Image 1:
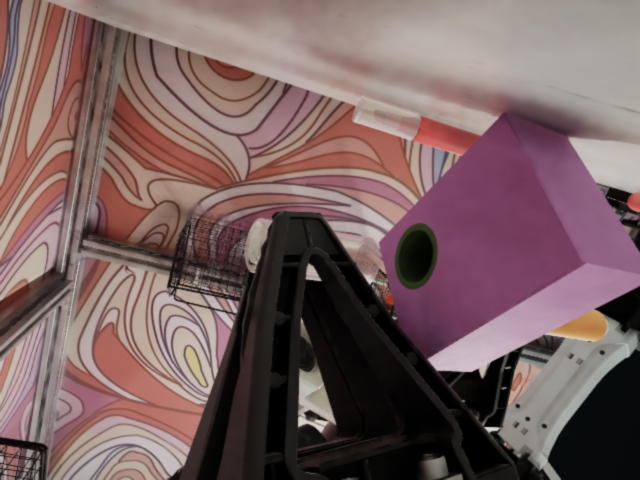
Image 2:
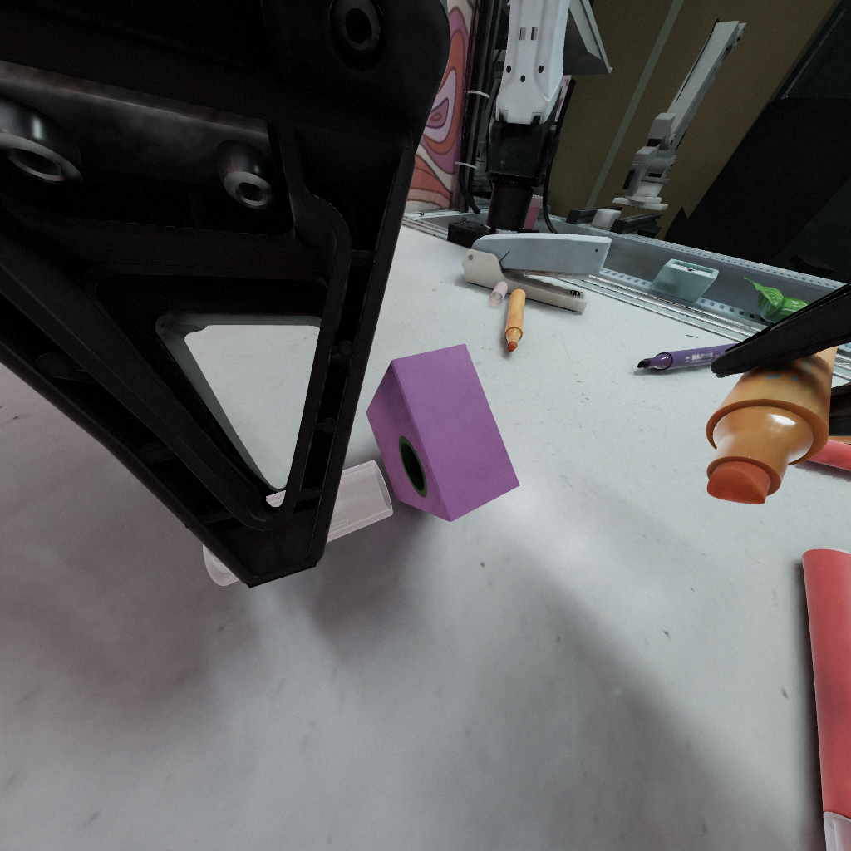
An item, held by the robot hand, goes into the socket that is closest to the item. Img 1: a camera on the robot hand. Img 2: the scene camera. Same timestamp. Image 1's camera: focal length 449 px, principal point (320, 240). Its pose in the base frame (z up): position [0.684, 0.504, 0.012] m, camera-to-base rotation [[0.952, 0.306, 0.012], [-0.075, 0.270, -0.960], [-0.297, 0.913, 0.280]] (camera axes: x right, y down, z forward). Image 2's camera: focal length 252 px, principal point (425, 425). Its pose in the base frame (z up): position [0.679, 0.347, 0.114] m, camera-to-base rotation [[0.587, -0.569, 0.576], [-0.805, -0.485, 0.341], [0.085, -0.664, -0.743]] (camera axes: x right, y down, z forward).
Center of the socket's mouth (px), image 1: (414, 256)
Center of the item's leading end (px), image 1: (366, 261)
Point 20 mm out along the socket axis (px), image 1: (358, 246)
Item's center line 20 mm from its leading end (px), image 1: (308, 253)
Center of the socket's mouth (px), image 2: (411, 466)
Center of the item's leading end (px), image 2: (382, 487)
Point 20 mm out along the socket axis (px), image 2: (349, 491)
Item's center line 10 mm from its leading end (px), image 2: (344, 501)
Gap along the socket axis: 12.0 mm
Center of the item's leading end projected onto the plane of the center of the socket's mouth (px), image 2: (422, 470)
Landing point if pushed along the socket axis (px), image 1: (397, 267)
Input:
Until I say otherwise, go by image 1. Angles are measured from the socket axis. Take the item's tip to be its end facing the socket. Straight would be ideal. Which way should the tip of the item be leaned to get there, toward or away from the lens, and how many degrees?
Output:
Toward the lens, 2°
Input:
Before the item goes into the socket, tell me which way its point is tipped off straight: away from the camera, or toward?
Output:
Away
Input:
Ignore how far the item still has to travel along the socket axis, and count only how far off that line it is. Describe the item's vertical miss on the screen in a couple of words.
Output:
Too far down
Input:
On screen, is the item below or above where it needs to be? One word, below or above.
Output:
below
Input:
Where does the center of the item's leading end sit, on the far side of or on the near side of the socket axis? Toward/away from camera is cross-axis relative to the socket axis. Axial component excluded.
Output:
Far side
